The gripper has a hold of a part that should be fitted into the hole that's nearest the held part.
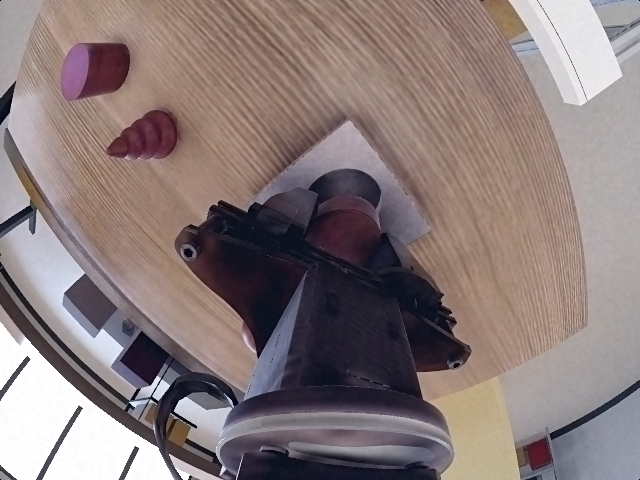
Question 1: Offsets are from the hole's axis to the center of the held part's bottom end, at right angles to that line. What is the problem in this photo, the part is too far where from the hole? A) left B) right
B
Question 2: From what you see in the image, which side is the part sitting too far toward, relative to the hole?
The right
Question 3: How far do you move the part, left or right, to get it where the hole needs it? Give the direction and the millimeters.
2.5 mm left
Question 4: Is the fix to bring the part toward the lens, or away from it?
Toward the lens, 11.5 mm.
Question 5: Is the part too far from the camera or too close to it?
Too far from the camera, by 11.5 mm.
